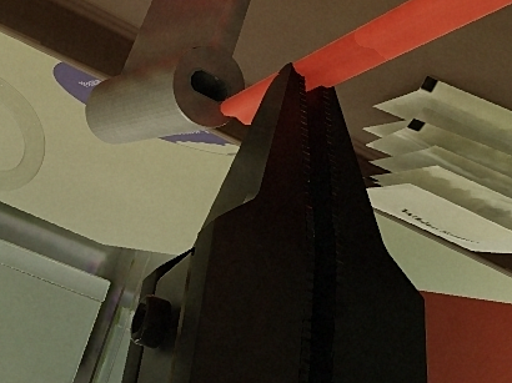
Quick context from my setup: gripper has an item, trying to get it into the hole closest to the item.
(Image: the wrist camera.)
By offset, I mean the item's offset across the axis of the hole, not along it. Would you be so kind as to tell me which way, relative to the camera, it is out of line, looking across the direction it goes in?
Away from the camera
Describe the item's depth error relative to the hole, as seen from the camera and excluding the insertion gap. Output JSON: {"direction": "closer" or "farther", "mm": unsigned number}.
{"direction": "farther", "mm": 3}
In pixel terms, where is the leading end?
(237, 112)
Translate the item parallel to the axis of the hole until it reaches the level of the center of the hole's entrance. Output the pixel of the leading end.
(231, 113)
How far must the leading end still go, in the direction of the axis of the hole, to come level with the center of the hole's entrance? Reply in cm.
0.2 cm
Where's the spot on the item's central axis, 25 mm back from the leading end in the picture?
(308, 76)
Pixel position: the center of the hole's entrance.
(209, 85)
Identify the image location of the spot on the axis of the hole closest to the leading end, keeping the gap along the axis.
(214, 84)
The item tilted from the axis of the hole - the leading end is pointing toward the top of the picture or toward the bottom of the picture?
down
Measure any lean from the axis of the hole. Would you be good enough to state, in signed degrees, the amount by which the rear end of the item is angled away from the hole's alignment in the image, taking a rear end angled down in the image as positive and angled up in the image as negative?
-7.2°
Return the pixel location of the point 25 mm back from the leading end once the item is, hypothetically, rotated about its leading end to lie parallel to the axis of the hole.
(315, 97)
